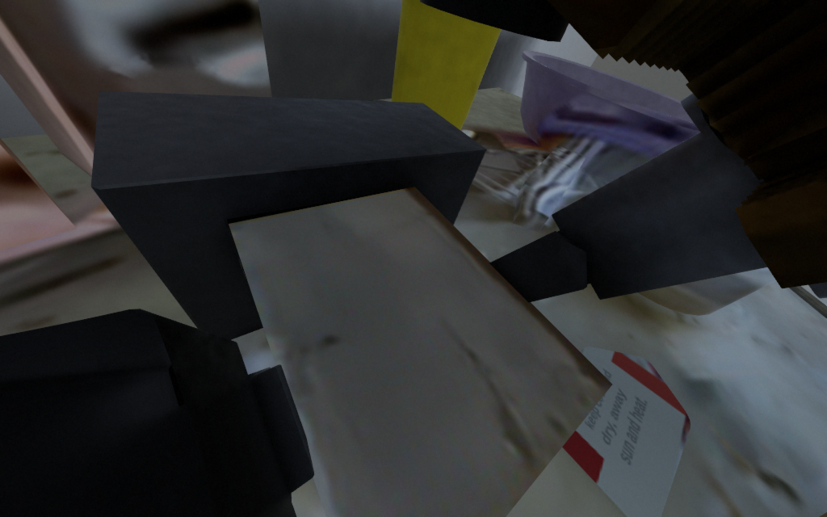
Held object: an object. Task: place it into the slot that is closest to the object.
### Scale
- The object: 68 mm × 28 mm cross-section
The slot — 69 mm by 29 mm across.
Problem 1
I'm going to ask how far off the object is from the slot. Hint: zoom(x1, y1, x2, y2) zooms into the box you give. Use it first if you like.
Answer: zoom(110, 7, 620, 517)
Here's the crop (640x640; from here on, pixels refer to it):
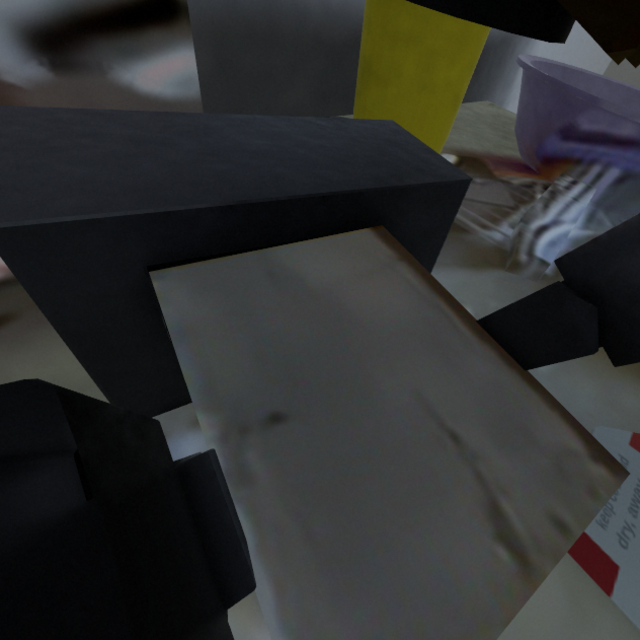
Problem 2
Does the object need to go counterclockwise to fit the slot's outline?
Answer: No
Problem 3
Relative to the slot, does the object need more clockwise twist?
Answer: Yes.
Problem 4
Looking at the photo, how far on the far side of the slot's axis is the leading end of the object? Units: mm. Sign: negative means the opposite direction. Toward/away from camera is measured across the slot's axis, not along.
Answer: -0.1
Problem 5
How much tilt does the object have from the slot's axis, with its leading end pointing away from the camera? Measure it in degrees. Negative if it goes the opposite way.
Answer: 0
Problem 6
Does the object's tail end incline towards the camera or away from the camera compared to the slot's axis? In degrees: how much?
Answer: 0°
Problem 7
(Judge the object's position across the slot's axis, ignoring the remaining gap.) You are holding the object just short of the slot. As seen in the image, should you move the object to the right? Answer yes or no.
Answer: No
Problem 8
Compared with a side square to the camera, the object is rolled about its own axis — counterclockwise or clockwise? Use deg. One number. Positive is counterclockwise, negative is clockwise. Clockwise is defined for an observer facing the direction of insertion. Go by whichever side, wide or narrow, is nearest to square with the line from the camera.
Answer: -23
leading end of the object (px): (286, 280)
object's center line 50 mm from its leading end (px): (370, 409)
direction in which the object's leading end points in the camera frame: [-0.55, -0.68, 0.48]
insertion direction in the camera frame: [-0.54, -0.69, 0.48]
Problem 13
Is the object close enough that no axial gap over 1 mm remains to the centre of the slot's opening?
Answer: yes
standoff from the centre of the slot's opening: 0.9 mm
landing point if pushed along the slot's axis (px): (285, 278)
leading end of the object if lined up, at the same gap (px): (284, 282)
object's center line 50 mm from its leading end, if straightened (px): (369, 411)
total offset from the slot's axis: 0.8 mm
